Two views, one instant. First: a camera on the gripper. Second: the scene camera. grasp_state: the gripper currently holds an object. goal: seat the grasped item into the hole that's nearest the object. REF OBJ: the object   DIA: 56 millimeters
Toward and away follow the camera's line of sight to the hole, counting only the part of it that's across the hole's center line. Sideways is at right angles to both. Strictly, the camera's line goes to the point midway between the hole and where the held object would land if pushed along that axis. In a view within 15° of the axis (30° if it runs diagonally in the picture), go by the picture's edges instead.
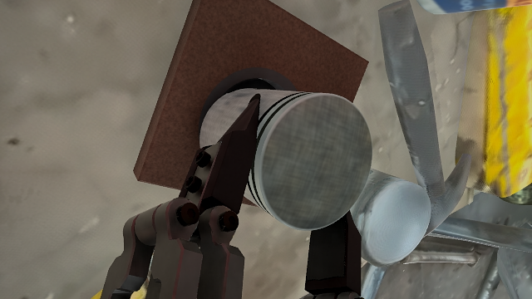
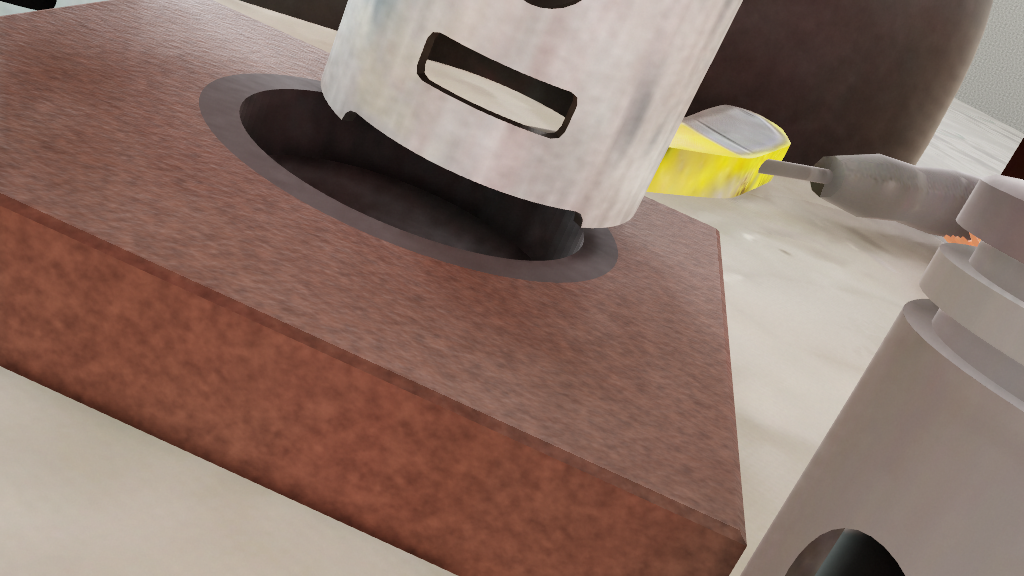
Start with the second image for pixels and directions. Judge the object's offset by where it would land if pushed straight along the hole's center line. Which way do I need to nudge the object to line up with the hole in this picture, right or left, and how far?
Left, 8.1 mm
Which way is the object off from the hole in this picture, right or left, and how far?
Right, 8.1 mm
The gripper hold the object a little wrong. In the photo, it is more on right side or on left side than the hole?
Right side
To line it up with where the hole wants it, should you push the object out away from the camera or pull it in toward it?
Pull in
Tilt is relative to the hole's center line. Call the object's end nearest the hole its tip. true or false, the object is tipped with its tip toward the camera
false
